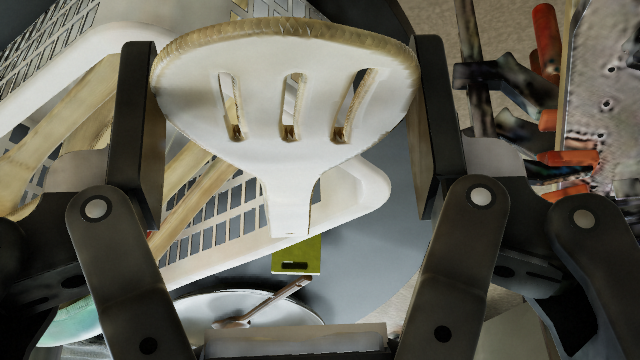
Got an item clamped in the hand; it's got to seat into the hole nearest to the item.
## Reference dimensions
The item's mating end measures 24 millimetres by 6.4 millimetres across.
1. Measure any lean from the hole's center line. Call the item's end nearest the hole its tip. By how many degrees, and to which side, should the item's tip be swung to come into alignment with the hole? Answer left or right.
2 degrees, right

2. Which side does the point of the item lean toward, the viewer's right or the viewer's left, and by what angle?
The viewer's left, 2°

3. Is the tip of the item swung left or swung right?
It's swung left.

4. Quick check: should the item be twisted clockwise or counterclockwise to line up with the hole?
clockwise

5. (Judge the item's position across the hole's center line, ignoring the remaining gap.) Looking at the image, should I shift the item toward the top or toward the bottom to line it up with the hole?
Shift it toward the bottom of the image.

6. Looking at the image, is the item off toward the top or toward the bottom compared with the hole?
It's off toward the top of the image.
